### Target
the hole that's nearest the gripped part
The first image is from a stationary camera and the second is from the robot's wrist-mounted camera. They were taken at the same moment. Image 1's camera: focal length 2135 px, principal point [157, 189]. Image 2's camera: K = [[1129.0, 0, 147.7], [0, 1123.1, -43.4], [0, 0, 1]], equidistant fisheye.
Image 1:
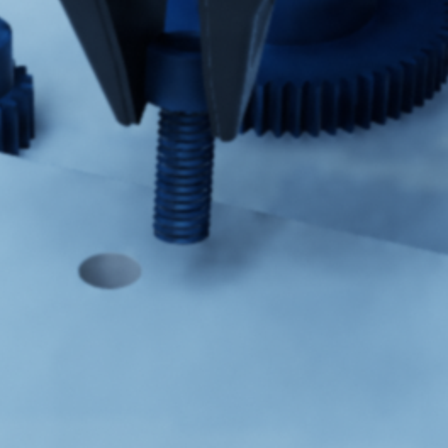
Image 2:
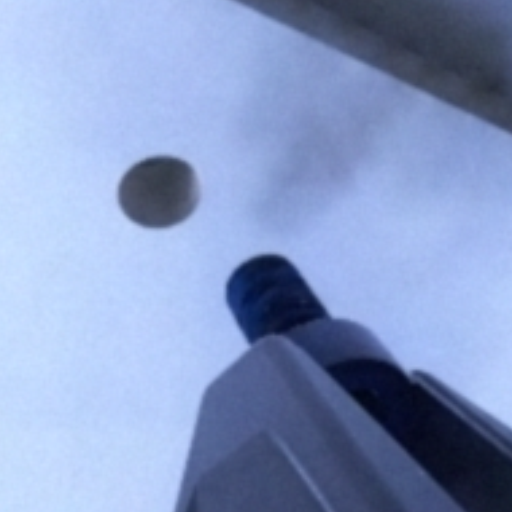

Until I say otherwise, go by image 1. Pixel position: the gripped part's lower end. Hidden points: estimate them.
[180, 233]
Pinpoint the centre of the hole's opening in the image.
[110, 269]
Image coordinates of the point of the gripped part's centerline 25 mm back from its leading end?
[190, 64]
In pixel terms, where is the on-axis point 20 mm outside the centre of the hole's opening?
[109, 153]
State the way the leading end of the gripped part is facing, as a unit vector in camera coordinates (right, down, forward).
[-0.05, 0.93, 0.36]
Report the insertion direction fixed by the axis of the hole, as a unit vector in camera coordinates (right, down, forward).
[-0.01, 0.84, 0.55]
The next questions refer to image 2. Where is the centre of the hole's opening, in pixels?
[160, 193]
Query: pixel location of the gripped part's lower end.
[261, 286]
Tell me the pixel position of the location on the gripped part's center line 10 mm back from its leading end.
[288, 329]
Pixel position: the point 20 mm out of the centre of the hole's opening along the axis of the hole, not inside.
[184, 305]
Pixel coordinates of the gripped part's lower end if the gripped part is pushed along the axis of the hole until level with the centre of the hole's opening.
[245, 234]
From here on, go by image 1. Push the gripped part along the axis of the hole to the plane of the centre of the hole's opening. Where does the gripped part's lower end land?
[180, 290]
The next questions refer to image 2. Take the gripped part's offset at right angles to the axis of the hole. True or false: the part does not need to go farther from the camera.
True
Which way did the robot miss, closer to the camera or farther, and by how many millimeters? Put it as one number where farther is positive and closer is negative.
+8 mm
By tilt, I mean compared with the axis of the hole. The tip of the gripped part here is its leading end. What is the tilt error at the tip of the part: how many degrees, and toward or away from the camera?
10° away from the camera
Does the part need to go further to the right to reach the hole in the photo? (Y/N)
N
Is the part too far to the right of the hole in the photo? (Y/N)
Y
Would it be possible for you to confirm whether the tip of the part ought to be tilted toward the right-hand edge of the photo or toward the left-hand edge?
It ought to be tilted toward the right-hand edge.
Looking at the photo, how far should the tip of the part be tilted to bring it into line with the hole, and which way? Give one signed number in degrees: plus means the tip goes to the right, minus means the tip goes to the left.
6°
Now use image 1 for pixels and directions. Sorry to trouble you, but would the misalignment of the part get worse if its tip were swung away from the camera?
No
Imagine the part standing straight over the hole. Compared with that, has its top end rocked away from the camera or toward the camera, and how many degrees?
Away from the camera, 12 degrees.
